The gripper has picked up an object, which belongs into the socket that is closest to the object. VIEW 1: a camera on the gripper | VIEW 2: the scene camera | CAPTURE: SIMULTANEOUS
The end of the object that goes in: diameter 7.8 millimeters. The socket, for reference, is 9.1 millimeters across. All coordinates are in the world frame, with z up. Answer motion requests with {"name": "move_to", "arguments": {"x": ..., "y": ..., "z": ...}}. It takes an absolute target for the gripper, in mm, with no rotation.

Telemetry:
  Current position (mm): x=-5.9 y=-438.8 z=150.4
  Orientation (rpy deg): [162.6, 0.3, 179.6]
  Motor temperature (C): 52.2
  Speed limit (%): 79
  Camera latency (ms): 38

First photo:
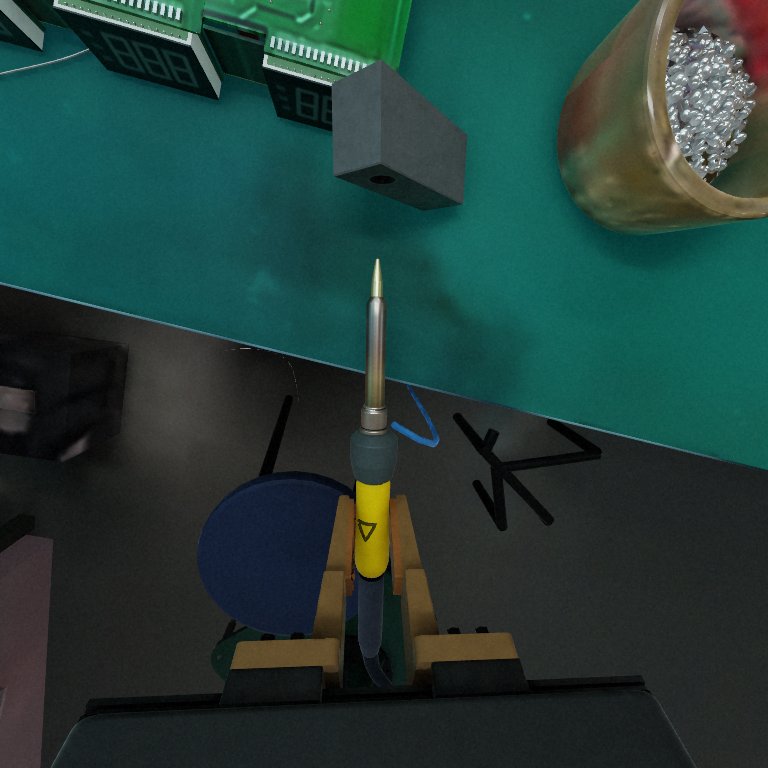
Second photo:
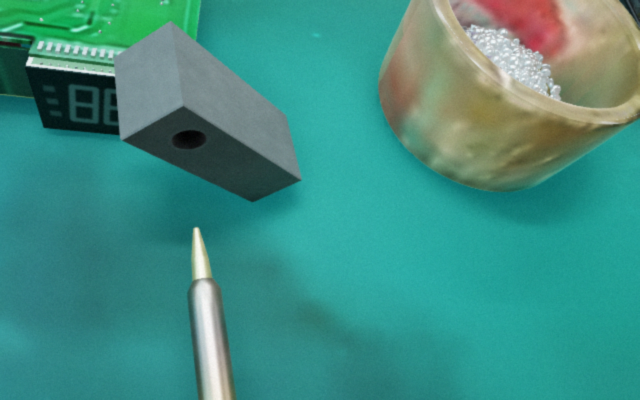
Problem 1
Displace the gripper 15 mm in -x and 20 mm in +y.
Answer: {"name": "move_to", "arguments": {"x": -20.9, "y": -418.8, "z": 150.4}}
